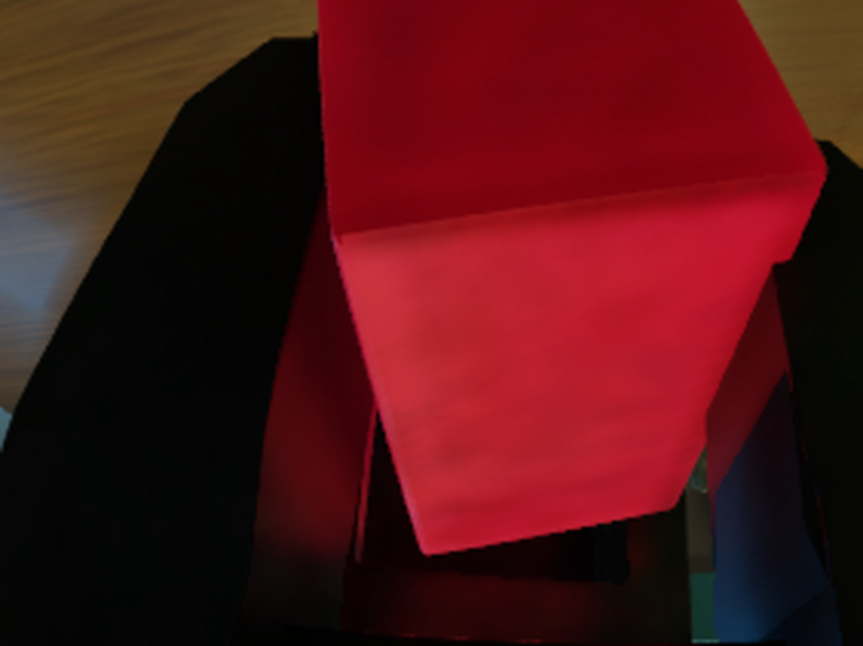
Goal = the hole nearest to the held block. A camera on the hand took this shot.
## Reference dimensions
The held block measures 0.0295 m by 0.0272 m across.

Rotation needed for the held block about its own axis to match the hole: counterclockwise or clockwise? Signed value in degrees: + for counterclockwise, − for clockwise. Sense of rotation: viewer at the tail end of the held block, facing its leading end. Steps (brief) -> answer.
Across its leading end, its midline runs from (404, 450) to (646, 407)
Matched to the hole, that would run from (403, 424) to (650, 432)
So it's rolled about 13° counterclockwise
Answer: -13

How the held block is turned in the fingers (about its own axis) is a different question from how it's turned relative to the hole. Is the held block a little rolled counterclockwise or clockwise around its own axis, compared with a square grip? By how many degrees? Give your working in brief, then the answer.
Across its leading end, its midline runs from (404, 450) to (646, 407)
Square in the fingers, that would run from (403, 423) to (650, 433)
So it's rolled about 13° counterclockwise
Answer: Counterclockwise, 13°

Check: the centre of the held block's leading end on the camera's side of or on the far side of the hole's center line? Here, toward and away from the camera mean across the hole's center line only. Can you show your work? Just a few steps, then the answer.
Leading end at (527, 429), hole at (498, 457)
Gap along the axis ≈ 3.4 mm
Pushed straight in, it lands at (522, 440)
Its miss has a component of 24.9 px away from the camera
Scale that way ≈ 7.52 px/mm
Offset = 24.9 / 7.52 = 3.3 mm
Answer: Far side

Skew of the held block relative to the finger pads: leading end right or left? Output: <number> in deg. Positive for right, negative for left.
1

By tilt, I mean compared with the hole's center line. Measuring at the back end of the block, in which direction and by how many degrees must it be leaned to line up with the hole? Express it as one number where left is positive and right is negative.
-8°

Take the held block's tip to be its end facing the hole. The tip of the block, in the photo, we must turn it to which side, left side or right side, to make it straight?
left
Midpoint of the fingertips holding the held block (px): (549, 209)
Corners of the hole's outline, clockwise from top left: (378, 337), (623, 362), (629, 583), (354, 564)
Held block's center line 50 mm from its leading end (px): (542, 132)
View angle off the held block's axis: 25°
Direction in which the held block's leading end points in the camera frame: [-0.05, 0.54, 0.84]
